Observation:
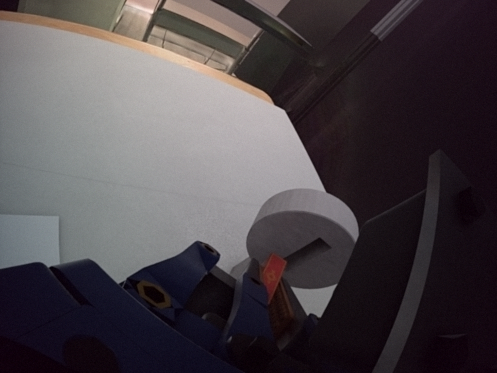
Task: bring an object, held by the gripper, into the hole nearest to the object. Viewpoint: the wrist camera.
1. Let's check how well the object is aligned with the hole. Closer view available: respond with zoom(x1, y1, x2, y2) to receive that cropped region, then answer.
zoom(160, 140, 370, 350)
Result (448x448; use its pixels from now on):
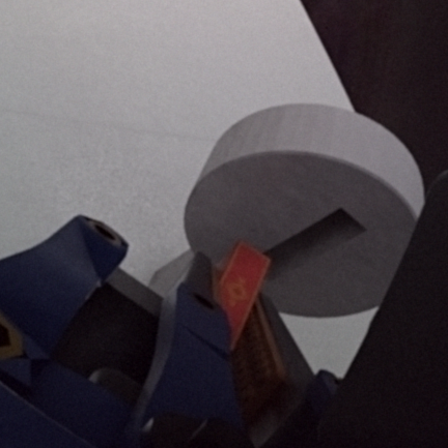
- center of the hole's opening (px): (299, 249)
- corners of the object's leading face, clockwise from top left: (239, 239), (271, 259), (202, 324), (176, 307)
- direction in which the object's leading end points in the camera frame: [0.38, -0.43, 0.82]
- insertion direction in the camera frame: [0.33, -0.52, 0.79]
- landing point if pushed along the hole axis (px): (234, 245)
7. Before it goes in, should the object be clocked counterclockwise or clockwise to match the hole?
clockwise
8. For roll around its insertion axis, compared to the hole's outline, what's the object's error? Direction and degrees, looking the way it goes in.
Counterclockwise 12.1°
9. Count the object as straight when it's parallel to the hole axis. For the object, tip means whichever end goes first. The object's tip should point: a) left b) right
a
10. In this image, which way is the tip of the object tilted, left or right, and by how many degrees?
Right, 3.8 degrees
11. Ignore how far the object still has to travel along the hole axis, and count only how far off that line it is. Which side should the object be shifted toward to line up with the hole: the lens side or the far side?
the lens side
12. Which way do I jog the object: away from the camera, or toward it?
toward
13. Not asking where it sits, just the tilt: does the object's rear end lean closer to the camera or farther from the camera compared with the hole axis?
closer
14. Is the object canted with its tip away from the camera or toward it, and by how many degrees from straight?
Tip away from the camera, 4.8°
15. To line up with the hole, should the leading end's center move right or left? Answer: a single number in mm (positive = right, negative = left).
20
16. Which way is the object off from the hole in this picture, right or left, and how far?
Left, 20 mm
